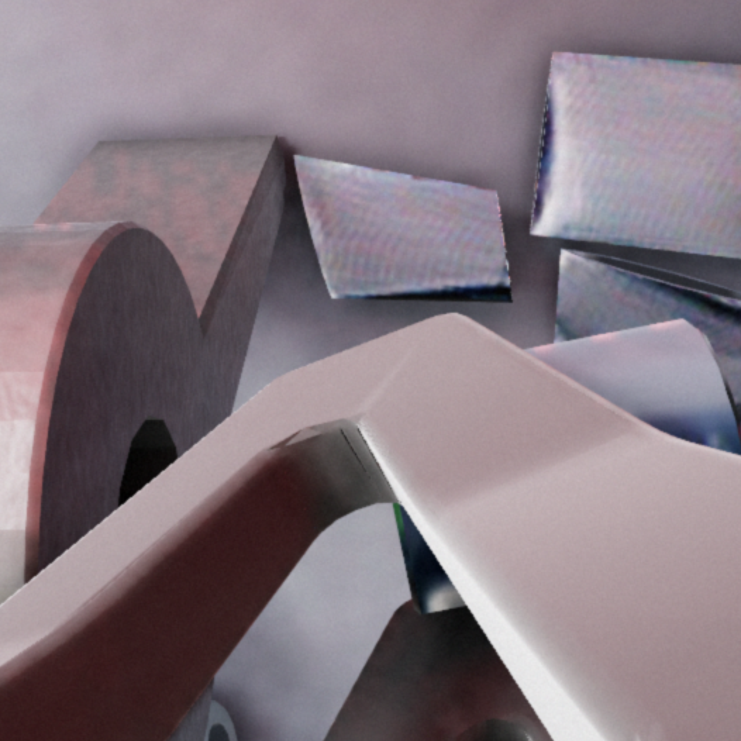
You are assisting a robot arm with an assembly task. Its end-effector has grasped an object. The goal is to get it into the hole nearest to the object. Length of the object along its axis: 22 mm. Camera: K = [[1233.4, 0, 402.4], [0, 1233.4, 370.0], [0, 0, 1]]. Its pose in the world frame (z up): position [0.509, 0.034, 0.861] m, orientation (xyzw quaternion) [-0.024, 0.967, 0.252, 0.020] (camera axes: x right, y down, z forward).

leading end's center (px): (391, 497)
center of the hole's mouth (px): (154, 547)
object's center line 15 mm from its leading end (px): (609, 453)
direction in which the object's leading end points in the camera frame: [-0.98, 0.20, -0.03]
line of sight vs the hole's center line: 75°
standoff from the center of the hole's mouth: 1.83 cm
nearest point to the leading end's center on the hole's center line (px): (400, 544)
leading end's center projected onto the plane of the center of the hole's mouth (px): (123, 501)
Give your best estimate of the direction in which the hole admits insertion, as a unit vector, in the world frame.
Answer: [1.00, 0.09, 0.00]
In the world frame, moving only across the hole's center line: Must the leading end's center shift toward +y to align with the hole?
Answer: yes
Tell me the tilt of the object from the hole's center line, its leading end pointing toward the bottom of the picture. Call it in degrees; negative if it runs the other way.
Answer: 11
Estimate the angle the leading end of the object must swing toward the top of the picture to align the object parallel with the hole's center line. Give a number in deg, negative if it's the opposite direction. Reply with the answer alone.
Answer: 11
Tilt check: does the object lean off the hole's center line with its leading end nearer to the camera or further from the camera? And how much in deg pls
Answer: 4° nearer
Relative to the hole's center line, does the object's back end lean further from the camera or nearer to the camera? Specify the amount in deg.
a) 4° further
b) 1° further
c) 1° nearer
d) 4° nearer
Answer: a
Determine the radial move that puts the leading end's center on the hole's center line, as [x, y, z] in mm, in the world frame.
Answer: [-0.6, 7.1, -4.3]
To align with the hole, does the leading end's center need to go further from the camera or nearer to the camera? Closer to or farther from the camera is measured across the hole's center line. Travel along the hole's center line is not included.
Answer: further
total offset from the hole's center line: 0.84 cm
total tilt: 12°
